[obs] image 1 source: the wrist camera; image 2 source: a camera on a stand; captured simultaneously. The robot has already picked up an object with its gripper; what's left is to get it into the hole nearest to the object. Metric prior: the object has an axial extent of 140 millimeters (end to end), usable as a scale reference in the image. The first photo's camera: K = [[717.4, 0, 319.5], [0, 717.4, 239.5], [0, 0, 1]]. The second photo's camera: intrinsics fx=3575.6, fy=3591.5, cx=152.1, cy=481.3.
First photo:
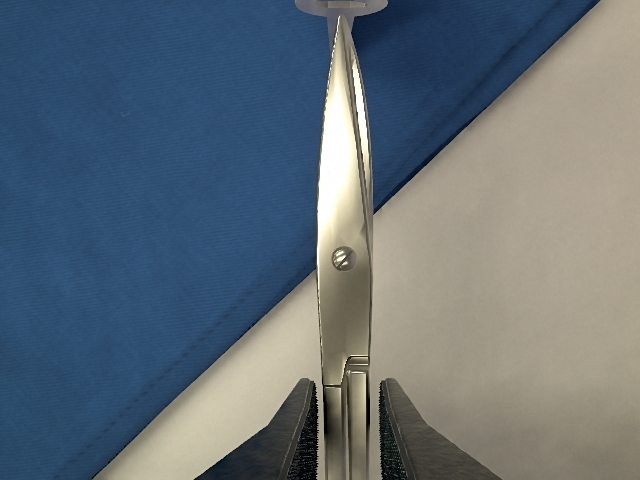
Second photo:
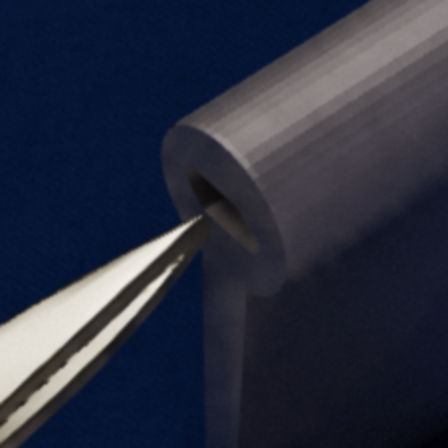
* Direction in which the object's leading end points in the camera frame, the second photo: [0.76, -0.60, 0.25]
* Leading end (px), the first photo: (341, 13)
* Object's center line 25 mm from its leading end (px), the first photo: (343, 146)
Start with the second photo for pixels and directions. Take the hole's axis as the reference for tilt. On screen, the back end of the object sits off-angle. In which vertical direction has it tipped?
Down
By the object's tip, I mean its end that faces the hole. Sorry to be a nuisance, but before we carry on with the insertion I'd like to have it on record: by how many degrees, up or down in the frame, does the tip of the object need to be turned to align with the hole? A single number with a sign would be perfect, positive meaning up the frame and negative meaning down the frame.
-5°
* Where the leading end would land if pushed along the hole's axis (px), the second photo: (223, 211)
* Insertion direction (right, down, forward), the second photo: [0.77, -0.52, 0.37]
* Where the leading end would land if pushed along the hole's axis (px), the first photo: (341, 4)
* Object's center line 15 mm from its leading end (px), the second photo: (79, 322)
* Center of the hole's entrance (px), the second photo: (223, 211)
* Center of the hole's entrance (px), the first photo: (341, 4)
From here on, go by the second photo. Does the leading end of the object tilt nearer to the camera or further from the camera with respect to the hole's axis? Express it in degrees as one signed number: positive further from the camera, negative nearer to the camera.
-7
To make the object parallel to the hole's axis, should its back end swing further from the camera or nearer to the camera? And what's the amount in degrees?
7 degrees nearer
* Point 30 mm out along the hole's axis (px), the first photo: (342, 163)
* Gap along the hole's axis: 1.7 mm
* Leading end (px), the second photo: (208, 221)
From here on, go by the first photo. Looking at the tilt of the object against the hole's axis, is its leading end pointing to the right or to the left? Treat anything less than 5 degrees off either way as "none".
none
